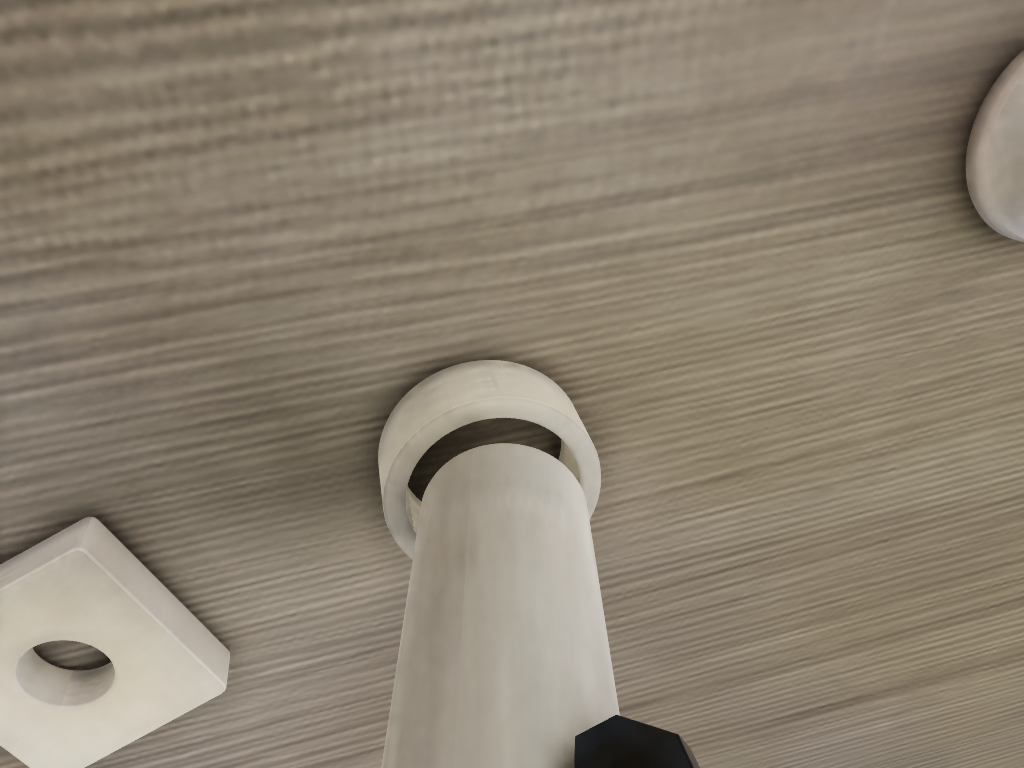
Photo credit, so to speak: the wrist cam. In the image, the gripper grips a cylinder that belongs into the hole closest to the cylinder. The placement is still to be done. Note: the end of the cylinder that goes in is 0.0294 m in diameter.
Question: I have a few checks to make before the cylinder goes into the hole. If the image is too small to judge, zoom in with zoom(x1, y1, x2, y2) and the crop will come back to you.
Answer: zoom(200, 248, 720, 768)
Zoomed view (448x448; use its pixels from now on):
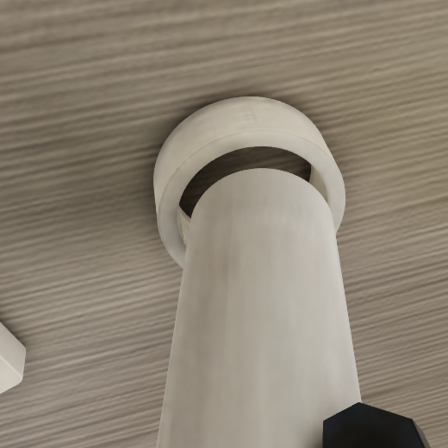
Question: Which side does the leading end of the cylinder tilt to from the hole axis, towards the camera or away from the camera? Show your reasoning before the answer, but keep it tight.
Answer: If it were straight, the cylinder would be seen about 38° from end-on
It's seen about 34° from end-on
Its rear end leans 38 - 34 = 4° towards the camera, so its leading end points away from the camera
Answer: Away
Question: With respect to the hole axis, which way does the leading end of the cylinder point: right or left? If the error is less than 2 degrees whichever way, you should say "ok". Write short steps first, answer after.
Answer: Leading end at (261,228)
50 mm back along its center line: (262,425)
If it were straight, that would be at (323,429)
The difference has a component of 56.7 px left
At about 6.87 px/mm, that's 56.7 / 6.87 = 8.3 mm
Its rear end leans asin(8.3 / 50) = 10° that way, so its leading end points right
Answer: Right
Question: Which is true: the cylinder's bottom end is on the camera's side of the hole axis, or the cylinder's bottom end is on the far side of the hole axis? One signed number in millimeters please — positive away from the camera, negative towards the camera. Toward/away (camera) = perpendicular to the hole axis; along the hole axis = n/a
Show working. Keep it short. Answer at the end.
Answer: Leading end at (261,228), hole at (253,213)
Gap along the axis ≈ 7.4 mm
Pushed straight in, it lands at (255,207)
Its miss has a component of 5.2 px towards the camera
Scale that way ≈ 3.77 px/mm
Offset = 5.2 / 3.77 = 1.4 mm
Answer: -1.4
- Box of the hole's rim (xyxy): [177, 146, 327, 273]
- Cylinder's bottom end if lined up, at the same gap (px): (260,234)
